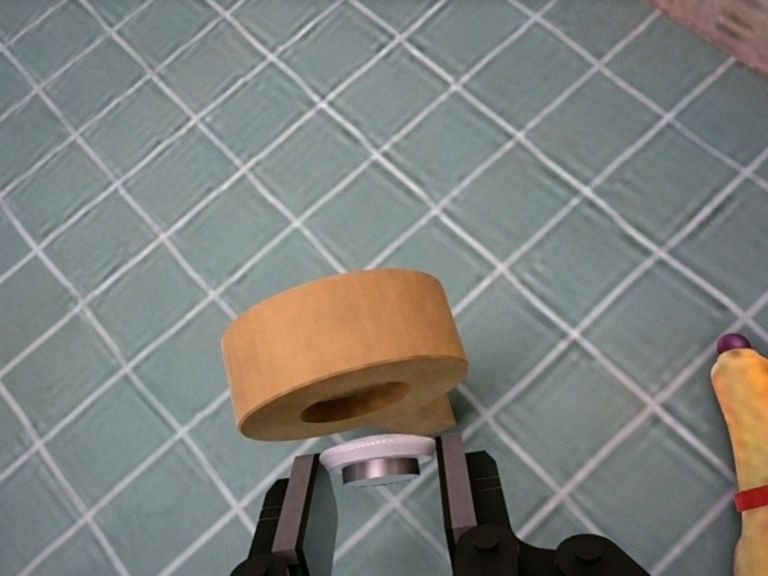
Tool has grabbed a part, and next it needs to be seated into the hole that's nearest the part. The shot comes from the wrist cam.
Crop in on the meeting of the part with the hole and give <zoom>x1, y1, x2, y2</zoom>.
<zoom>250, 310, 500, 560</zoom>
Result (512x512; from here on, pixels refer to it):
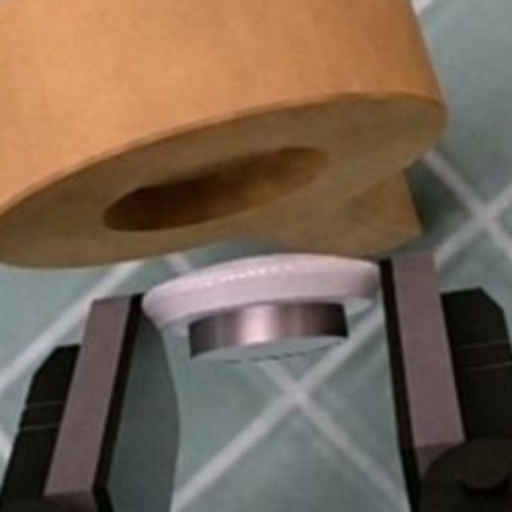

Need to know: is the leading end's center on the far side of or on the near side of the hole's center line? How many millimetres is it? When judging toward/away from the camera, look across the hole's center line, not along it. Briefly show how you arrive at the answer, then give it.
Leading end at (259, 261), hole at (218, 191)
Gap along the axis ≈ 12.5 mm
Pushed straight in, it lands at (233, 165)
Its miss has a component of 20.5 px to the near side
Scale that way ≈ 1.9 px/mm
Offset = 20.5 / 1.9 = 10.8 mm
=> 10.8 mm to the near side

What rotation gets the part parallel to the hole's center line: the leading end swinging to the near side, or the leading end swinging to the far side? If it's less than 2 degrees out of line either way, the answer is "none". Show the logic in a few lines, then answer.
If it were straight, the part would be seen about 79° from end-on
It's seen about 80° from end-on
Its back end leans 80 - 79 = 1° to the far side, so its leading end points to the near side
=> none

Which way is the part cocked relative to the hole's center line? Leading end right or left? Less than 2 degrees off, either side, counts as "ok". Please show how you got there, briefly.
Leading end at (259, 261)
10 mm back along its center line: (269, 344)
If it were straight, that would be at (281, 341)
The difference has a component of 12.6 px left
At about 8.32 px/mm, that's 12.6 / 8.32 = 1.5 mm
Its back end leans asin(1.5 / 10) = 9° that way, so its leading end points right
=> Right

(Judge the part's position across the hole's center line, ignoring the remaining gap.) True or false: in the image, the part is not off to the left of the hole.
True

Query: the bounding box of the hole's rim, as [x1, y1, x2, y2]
[101, 147, 332, 231]

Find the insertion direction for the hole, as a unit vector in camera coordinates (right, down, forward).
[-0.27, -0.89, 0.37]

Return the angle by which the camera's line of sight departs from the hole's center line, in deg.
76

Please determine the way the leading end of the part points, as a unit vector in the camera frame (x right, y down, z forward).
[-0.12, -0.92, 0.36]
